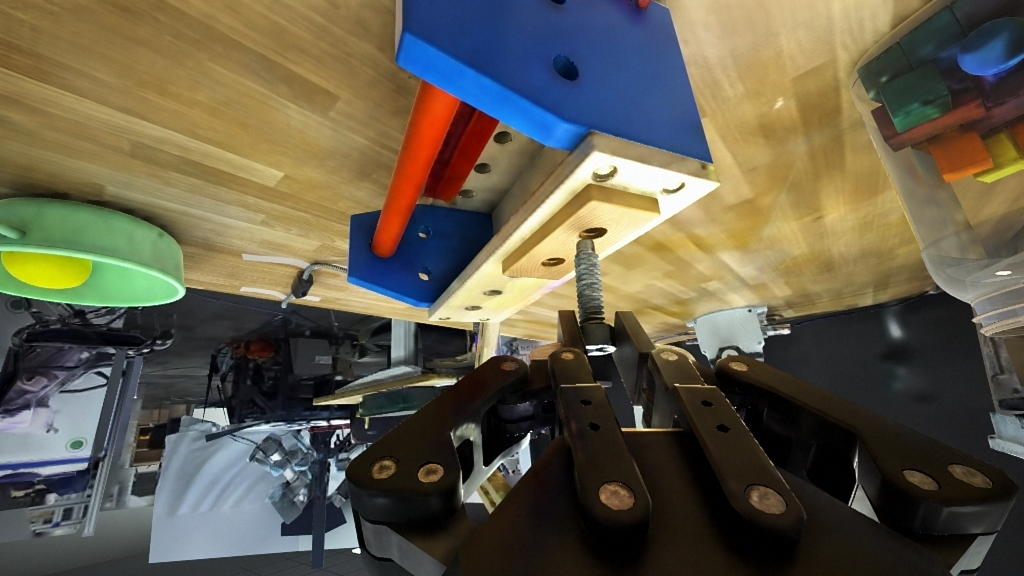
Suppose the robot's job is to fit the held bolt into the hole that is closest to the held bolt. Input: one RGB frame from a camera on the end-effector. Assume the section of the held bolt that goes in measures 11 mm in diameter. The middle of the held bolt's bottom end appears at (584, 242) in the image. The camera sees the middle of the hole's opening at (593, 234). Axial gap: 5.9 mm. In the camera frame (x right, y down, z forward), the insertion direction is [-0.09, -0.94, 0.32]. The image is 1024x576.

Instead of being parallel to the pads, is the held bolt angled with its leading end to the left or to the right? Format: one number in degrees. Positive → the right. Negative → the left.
-1
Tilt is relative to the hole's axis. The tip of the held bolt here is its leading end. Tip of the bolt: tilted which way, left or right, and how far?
3° to the right
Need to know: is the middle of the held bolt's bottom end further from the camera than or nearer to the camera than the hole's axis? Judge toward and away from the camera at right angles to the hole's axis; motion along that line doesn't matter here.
nearer
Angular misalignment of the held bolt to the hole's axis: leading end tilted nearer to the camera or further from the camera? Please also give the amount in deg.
further, 3°
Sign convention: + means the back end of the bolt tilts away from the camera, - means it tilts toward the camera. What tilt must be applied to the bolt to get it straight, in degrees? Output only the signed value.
+3
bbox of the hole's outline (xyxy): [579, 227, 607, 240]
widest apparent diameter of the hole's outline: 29 px
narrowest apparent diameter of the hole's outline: 12 px
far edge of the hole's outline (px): (594, 239)
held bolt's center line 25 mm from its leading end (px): (589, 292)
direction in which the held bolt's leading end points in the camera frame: [-0.02, -0.93, 0.36]
